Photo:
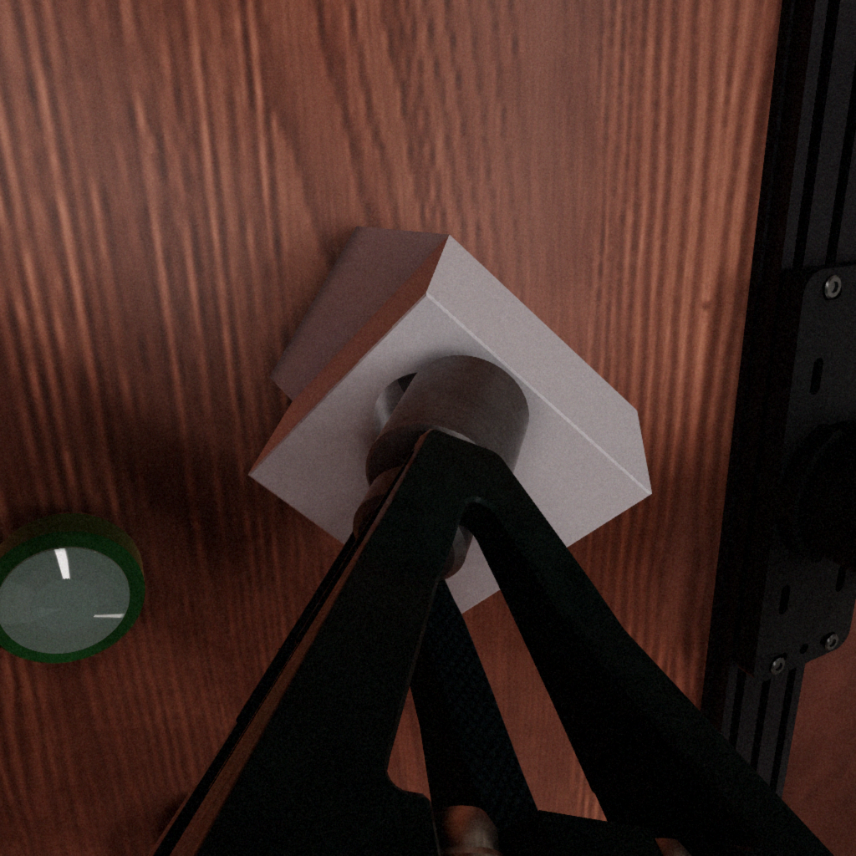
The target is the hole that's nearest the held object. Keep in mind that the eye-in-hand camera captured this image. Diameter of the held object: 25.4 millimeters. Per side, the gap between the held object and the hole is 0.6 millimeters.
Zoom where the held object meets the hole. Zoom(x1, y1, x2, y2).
zoom(320, 190, 670, 540)
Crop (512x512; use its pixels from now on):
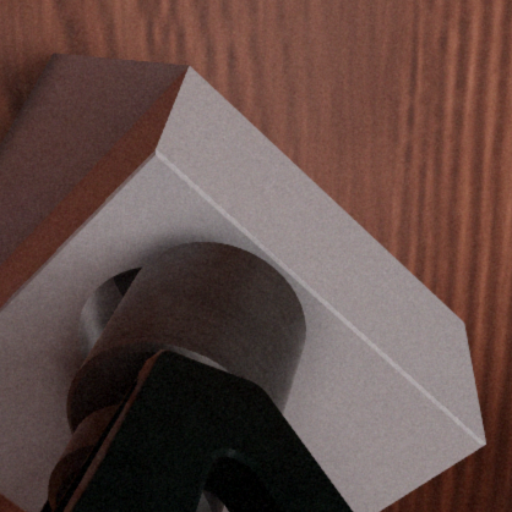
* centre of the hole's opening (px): (165, 343)
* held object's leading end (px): (216, 319)
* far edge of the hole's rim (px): (149, 411)
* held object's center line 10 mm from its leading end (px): (198, 359)
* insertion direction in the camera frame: [0.15, -0.55, 0.82]
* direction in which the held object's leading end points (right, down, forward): [0.28, -0.55, 0.78]
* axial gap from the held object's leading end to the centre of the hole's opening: 6 mm
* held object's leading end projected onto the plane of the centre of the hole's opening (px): (220, 298)
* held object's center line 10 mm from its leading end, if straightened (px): (208, 360)
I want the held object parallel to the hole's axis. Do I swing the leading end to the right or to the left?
left
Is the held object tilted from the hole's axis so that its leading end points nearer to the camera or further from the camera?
nearer
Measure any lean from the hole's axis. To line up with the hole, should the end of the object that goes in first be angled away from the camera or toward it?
away
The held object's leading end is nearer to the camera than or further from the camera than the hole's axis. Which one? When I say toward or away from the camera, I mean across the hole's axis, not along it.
nearer
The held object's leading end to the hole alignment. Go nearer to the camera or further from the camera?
further
